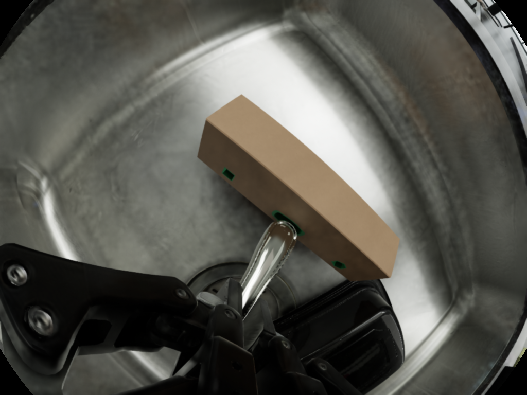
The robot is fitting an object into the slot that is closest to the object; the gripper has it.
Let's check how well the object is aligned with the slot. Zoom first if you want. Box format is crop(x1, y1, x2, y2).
crop(220, 180, 350, 310)
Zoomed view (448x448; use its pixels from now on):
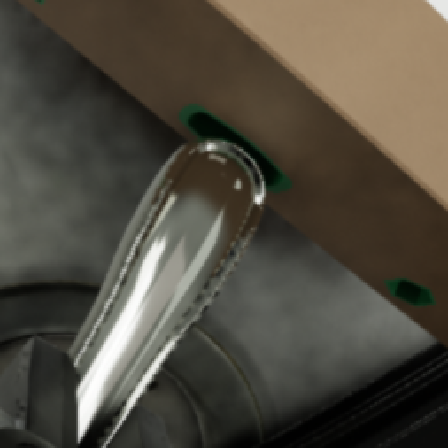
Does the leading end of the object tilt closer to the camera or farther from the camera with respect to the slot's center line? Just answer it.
farther
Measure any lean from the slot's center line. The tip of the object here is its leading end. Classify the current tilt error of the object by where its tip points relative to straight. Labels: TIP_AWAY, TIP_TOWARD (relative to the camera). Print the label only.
TIP_AWAY
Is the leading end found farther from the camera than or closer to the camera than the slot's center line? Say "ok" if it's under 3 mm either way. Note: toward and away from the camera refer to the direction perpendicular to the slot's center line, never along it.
ok
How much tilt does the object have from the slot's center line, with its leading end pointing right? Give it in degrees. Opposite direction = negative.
-2
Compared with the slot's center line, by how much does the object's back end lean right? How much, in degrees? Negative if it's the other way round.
2
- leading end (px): [235, 151]
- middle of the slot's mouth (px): [235, 150]
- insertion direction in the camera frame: [0.52, -0.69, 0.51]
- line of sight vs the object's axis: 59°
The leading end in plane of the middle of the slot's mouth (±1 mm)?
yes
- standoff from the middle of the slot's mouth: 0.6 mm
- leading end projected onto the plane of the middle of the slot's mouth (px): [237, 149]
